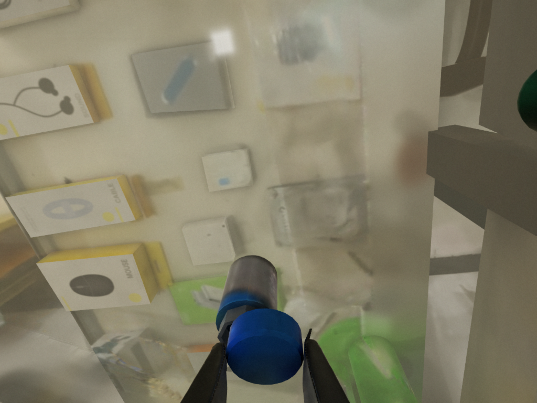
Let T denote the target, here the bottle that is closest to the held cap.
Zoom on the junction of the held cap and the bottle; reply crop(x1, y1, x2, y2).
crop(130, 203, 330, 403)
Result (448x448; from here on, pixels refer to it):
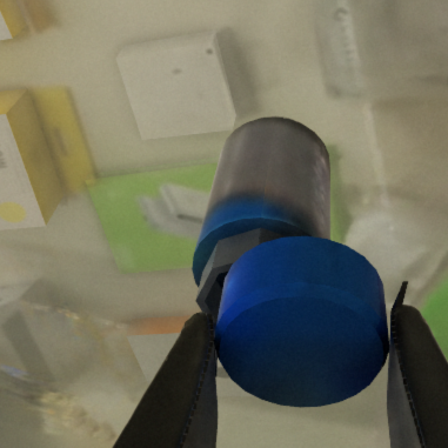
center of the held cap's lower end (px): (303, 296)
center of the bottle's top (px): (256, 304)
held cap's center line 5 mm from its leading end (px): (302, 324)
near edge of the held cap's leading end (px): (310, 236)
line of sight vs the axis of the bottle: 50°
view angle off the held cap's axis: 50°
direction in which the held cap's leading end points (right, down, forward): [0.02, -0.41, 0.91]
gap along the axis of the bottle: 3.1 mm
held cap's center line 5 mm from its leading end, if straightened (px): (302, 324)
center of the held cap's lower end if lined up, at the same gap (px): (254, 320)
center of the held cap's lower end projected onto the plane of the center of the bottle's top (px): (304, 281)
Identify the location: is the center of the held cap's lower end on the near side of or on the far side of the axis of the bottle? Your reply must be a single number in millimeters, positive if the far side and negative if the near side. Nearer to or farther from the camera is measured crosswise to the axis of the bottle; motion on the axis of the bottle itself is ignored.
-6.1
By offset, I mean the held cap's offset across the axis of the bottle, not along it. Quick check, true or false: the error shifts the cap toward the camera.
True
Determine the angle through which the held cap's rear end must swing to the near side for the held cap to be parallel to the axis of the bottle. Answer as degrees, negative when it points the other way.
1
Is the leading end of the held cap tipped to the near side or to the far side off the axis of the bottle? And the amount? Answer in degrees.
near side, 1°
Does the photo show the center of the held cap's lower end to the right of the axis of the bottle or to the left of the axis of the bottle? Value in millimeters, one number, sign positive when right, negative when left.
7.5
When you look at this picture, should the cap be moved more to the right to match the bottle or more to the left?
left
